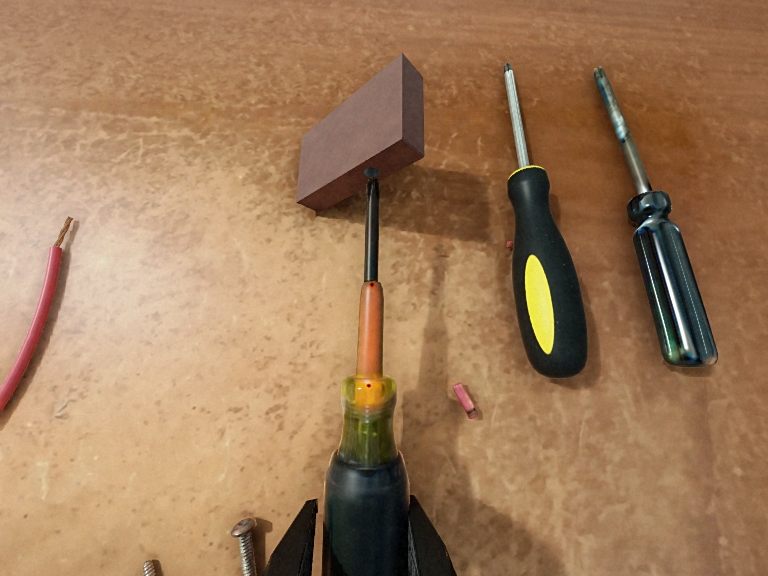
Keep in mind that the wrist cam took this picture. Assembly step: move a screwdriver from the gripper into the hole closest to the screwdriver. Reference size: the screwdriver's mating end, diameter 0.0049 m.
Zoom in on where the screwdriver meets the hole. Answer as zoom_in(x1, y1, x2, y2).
zoom_in(310, 150, 440, 280)
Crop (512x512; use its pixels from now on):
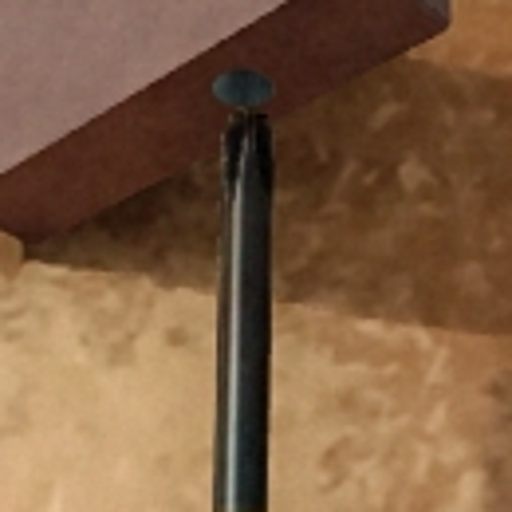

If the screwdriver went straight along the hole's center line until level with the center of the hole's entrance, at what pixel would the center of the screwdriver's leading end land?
[250, 74]

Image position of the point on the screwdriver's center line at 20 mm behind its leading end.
[243, 326]

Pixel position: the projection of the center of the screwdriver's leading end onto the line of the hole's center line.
[242, 126]

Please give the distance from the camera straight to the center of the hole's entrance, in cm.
12.0 cm

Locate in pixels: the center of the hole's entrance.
[243, 89]

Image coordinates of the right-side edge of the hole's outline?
[272, 90]

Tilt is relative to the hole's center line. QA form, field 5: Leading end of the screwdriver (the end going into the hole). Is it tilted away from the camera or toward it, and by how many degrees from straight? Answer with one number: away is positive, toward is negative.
-6°

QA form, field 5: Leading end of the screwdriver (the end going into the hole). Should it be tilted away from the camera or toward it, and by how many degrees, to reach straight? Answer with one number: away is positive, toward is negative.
6°

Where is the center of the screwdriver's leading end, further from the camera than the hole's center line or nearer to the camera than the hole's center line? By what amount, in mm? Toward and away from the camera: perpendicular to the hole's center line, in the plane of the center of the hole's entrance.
Nearer, 2.2 mm

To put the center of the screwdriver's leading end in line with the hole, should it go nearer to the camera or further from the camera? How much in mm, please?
Further, 2.2 mm

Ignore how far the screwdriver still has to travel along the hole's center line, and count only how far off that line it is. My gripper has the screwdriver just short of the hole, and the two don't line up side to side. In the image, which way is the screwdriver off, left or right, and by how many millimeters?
Right, 0.6 mm

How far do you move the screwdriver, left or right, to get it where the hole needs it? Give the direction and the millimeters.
0.6 mm left

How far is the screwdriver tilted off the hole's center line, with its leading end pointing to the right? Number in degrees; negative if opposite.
0
